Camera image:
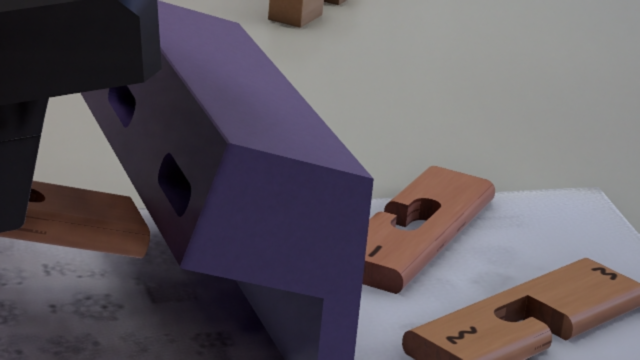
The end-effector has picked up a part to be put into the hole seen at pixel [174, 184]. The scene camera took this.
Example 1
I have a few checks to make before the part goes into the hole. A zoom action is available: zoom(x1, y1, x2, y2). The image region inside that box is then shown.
zoom(30, 110, 280, 360)
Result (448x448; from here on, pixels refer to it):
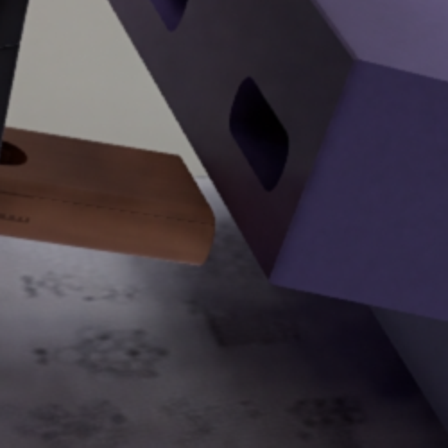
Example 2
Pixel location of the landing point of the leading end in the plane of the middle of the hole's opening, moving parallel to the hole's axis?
[196, 211]
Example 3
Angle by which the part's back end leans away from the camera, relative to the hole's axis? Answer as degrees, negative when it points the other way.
0.3
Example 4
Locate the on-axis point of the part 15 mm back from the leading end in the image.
[102, 195]
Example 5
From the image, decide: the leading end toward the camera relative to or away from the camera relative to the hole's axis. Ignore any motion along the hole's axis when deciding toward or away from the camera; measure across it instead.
away
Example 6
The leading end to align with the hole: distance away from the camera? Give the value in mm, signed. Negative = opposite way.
-19.2
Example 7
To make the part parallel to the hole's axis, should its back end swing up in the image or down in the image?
up
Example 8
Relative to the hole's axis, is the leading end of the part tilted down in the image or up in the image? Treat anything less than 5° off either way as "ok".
ok
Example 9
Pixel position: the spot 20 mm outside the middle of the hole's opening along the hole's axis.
[142, 106]
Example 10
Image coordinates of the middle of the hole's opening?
[258, 133]
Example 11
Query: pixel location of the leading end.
[188, 209]
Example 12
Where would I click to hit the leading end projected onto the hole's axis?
[249, 131]
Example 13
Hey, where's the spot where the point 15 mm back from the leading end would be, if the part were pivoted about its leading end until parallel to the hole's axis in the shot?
[103, 190]
